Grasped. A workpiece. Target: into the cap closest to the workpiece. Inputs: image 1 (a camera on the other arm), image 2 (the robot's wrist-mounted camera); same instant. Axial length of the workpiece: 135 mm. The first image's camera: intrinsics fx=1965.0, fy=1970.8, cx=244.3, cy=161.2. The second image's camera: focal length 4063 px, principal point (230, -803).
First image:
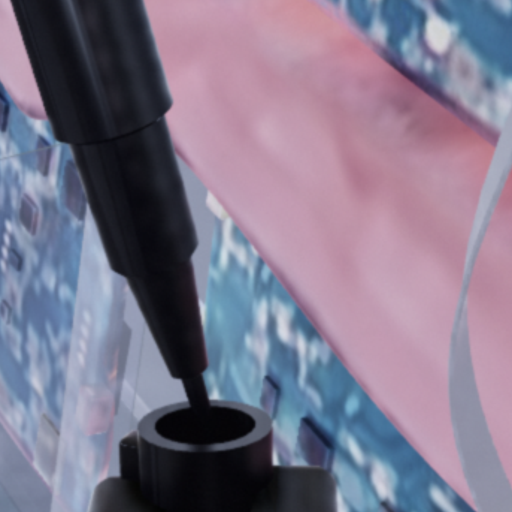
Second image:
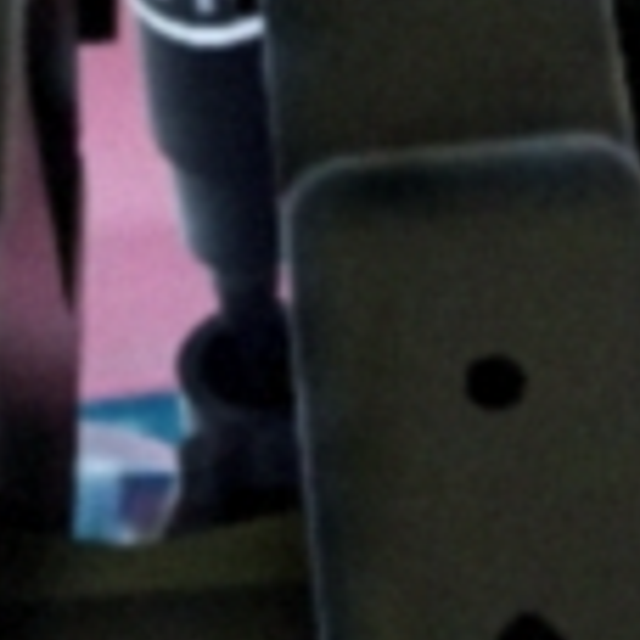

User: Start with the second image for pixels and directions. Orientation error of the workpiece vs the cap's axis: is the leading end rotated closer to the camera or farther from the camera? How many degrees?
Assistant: farther, 14°
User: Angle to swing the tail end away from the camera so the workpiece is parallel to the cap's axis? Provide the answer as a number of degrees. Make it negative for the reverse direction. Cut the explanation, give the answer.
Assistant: 14
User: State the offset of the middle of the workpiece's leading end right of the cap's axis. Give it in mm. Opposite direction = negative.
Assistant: 0
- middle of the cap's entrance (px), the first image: (205, 426)
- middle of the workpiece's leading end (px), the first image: (204, 417)
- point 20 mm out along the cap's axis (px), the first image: (197, 188)
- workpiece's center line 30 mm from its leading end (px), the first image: (100, 75)
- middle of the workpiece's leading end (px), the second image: (254, 355)
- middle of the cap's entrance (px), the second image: (263, 362)
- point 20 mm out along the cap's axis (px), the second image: (239, 116)
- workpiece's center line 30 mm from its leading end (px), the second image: (225, 74)
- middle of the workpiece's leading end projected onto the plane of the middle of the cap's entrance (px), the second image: (255, 362)
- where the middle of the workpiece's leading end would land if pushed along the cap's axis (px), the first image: (204, 423)
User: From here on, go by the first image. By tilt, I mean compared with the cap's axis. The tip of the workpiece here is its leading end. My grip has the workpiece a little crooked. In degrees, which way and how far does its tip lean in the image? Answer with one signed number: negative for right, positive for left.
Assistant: -14°
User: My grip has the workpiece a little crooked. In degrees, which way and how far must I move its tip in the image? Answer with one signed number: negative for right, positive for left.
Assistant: 14°
